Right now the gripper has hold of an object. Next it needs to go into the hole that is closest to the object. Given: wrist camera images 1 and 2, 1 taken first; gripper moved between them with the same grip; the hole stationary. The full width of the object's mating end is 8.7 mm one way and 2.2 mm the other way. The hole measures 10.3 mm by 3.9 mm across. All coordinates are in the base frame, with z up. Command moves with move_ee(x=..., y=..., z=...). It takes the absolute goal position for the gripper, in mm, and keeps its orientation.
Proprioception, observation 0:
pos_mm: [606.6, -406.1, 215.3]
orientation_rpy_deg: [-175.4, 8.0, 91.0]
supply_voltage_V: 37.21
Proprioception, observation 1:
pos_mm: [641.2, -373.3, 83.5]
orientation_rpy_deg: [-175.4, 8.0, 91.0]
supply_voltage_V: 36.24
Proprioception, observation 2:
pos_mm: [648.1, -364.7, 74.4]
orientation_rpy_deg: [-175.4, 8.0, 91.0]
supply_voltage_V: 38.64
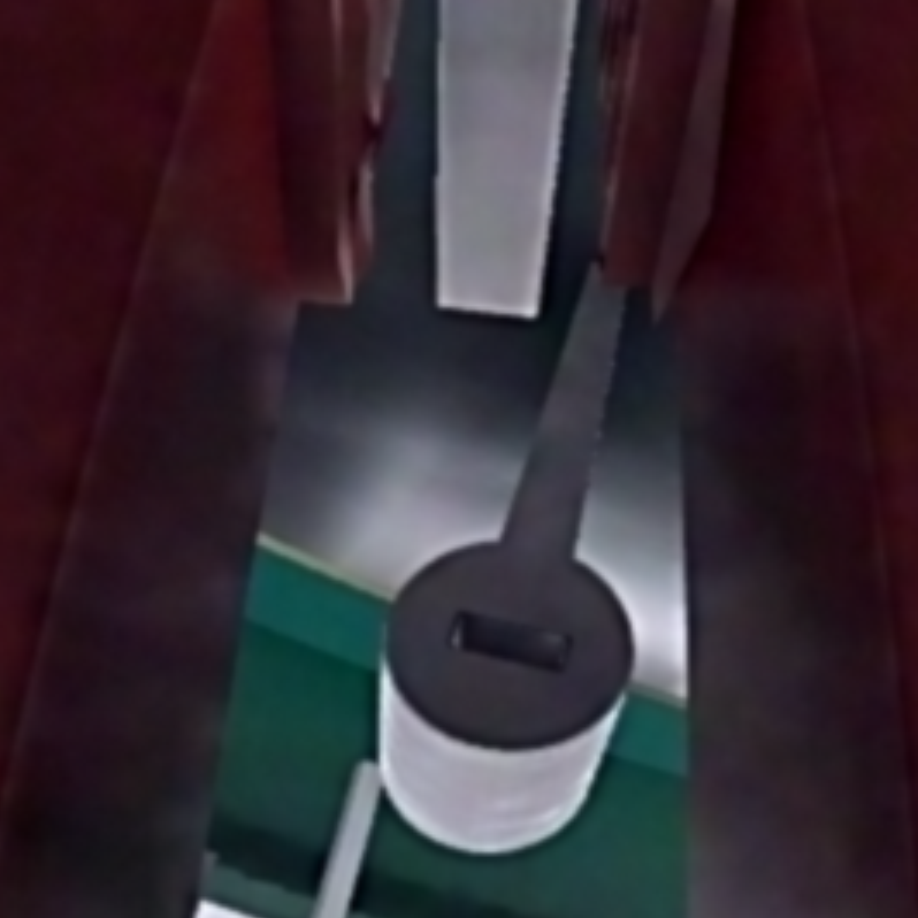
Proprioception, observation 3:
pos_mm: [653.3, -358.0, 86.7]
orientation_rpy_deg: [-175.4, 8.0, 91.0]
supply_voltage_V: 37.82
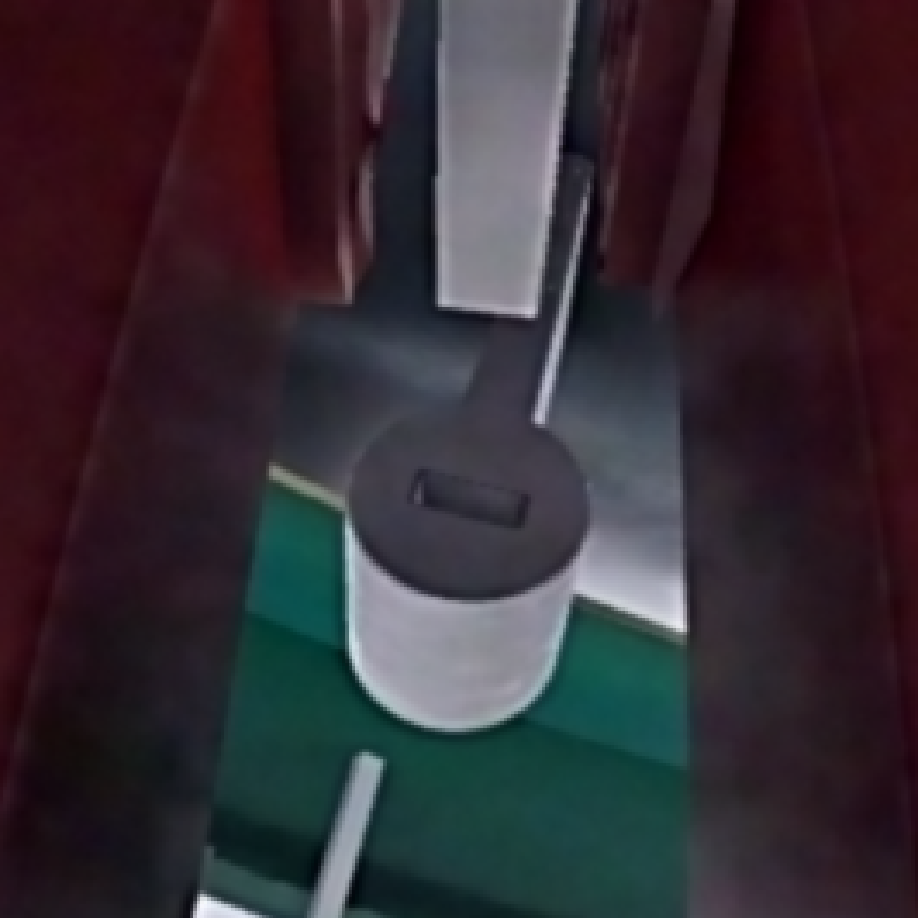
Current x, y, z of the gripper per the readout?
[653.3, -358.0, 86.7]
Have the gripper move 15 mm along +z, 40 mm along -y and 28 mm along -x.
move_ee(x=625.3, y=-398.0, z=101.7)
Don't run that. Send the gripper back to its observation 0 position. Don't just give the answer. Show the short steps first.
Now at [653.3, -358.0, 86.7]
Move by [-46.7, -48.1, 128.6]
x: 653.3 - 46.7 = 606.6
y: -358.0 - 48.1 = -406.1
z: 86.7 + 128.6 = 215.3
Answer: move_ee(x=606.6, y=-406.1, z=215.3)
